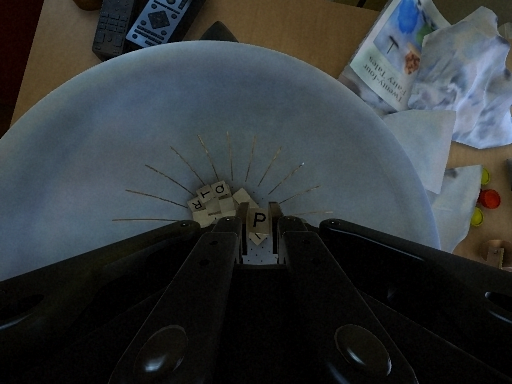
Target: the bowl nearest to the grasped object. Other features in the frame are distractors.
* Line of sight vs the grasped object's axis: 9.8°
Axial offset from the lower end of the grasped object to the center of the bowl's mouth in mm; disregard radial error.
Unclear from nearly end-on: probably 25 to 42 mm. A side view would settle it.
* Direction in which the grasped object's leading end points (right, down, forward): [0.02, 0.34, 0.94]
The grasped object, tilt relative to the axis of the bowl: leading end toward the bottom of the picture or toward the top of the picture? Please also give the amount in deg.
Unclear from this view: probably between 8.0° up and 37.0° down. A closer look or another angle would help.
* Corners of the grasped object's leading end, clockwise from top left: (249, 208), (273, 211), (271, 235), (246, 232)
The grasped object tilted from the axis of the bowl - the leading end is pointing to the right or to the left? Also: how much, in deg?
Hard to tell from this view: probably between 34.0° left and 12.0° right. I'd look again from closer, or from another side.
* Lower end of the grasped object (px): (260, 221)
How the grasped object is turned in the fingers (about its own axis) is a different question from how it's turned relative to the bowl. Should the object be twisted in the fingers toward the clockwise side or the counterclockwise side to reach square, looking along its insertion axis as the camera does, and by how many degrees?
the counterclockwise side, 7.5 degrees
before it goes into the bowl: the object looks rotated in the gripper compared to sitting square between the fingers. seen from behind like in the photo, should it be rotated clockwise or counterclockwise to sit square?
counterclockwise
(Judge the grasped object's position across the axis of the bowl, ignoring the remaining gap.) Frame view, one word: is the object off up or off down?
up
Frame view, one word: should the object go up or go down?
down
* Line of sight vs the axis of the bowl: 11.1°
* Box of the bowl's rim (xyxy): [108, 131, 335, 360]
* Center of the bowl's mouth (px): (229, 239)
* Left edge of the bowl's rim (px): (107, 241)
